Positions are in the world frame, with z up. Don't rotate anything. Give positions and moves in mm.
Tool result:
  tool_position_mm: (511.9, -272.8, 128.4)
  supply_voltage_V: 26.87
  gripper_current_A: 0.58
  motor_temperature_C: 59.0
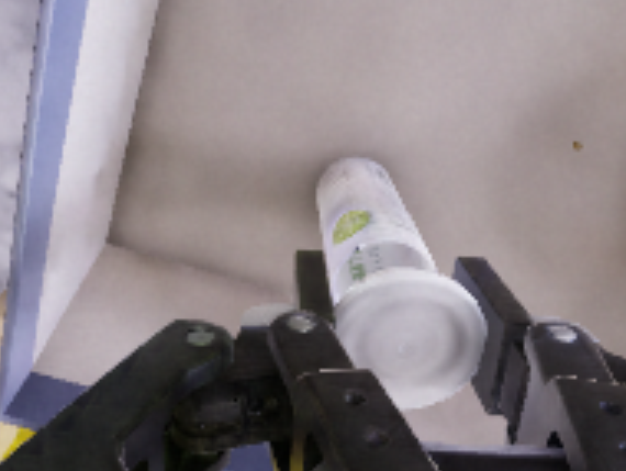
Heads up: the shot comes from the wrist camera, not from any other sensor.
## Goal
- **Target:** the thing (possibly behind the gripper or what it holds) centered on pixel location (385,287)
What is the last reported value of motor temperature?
59.0 C
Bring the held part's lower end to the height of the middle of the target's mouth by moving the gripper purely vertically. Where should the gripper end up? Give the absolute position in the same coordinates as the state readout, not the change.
(511.9, -272.8, 93.9)
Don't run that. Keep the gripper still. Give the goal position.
(511.9, -272.8, 128.4)
